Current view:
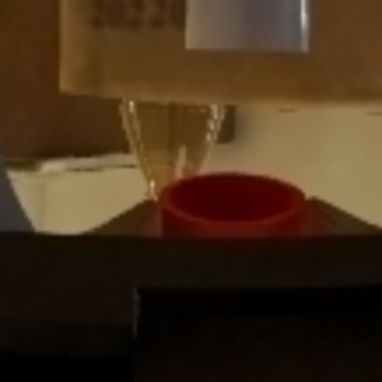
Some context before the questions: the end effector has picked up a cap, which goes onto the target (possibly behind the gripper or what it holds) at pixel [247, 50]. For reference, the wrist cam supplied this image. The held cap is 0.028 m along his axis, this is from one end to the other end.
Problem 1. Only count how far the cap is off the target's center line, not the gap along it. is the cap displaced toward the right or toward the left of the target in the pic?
toward the left
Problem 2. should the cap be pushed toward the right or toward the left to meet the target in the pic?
toward the right
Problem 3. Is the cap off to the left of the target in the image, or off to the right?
It's off to the left.
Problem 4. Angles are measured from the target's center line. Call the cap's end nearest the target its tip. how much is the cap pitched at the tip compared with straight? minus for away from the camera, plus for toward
+12°
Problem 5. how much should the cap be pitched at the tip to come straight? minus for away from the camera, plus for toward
-12°
